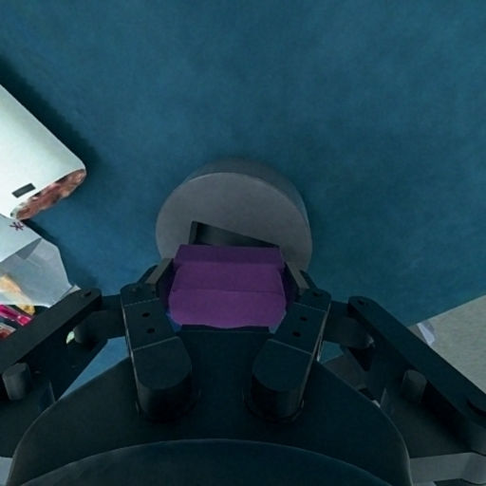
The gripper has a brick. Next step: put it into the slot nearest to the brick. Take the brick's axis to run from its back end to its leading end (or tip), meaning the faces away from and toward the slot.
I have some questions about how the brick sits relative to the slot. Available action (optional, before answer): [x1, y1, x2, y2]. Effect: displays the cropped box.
[170, 130, 380, 340]
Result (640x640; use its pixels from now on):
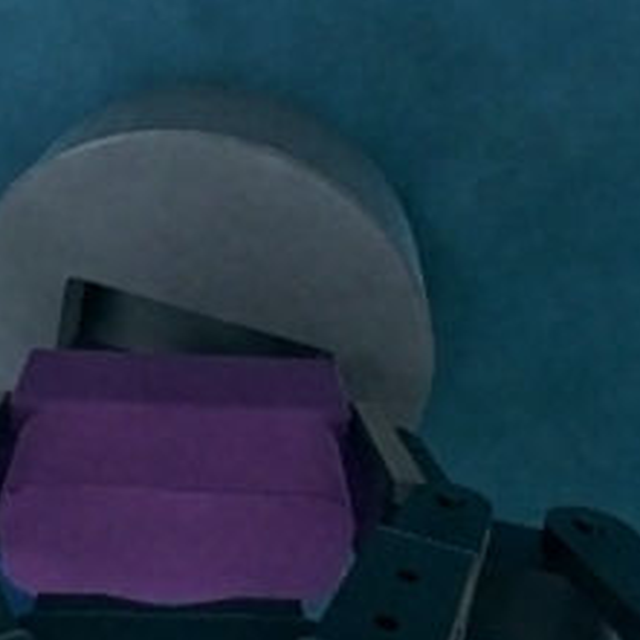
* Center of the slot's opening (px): (187, 368)
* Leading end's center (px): (181, 414)
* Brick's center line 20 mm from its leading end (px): (178, 477)
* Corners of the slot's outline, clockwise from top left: (66, 274), (337, 353), (295, 452), (49, 382)
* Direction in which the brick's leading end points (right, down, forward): [-0.02, -0.55, 0.84]
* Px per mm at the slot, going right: 4.1
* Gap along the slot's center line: 21 mm
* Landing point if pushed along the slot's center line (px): (196, 361)
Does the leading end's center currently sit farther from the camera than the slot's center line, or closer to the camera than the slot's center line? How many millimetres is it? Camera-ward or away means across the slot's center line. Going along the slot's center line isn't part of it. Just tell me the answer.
3 mm closer
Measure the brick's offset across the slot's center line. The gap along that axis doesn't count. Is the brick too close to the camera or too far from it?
Too close
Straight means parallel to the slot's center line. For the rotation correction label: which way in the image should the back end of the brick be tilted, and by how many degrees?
Left, 8°
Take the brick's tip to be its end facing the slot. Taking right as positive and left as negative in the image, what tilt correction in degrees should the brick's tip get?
8°
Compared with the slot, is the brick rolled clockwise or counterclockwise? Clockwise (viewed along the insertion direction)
Counterclockwise
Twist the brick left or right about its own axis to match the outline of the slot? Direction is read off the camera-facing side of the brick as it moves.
Right
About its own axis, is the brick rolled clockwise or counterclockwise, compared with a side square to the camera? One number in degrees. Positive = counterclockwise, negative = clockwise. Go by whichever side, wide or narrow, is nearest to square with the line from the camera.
0
